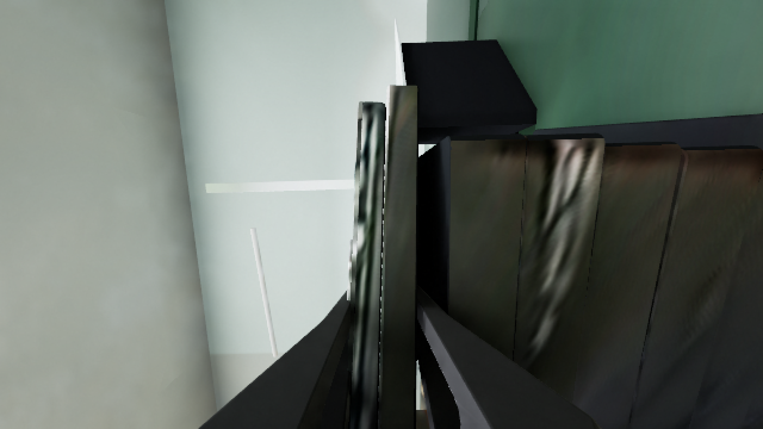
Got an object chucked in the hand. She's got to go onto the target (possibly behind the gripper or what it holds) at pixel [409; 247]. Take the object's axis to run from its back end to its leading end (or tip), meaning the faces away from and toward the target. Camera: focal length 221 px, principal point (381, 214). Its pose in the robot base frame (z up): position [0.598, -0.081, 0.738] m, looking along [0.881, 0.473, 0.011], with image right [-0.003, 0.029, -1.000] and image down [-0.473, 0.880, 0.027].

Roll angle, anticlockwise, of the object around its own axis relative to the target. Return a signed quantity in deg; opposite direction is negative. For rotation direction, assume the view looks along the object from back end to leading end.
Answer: 14.6

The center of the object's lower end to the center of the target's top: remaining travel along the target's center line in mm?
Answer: 13.0 mm

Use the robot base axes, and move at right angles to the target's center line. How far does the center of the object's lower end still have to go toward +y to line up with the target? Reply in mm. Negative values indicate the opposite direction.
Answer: -0.7

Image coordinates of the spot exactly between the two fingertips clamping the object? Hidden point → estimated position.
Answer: (383, 294)

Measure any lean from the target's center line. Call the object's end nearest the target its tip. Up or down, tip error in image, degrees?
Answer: Down 3.0°

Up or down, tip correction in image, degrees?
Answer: Up 3.0°

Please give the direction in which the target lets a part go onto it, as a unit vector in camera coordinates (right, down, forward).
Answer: [1.00, -0.03, -0.01]

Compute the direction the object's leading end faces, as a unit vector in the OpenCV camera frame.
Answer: [1.00, 0.03, 0.00]

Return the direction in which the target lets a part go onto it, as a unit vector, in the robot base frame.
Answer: [0.00, 0.00, -1.00]

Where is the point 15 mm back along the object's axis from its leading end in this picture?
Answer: (380, 249)

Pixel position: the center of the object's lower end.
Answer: (396, 250)

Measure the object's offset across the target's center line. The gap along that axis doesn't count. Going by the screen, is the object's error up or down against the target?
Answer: The error is down on the screen.

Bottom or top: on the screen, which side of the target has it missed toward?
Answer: bottom

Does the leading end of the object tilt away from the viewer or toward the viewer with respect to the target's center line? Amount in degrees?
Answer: 1.2° away

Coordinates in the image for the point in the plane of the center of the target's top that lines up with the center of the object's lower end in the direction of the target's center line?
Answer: (409, 249)

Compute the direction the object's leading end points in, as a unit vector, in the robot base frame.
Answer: [-0.02, 0.05, -1.00]

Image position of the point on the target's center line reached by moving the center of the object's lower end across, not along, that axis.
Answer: (396, 248)
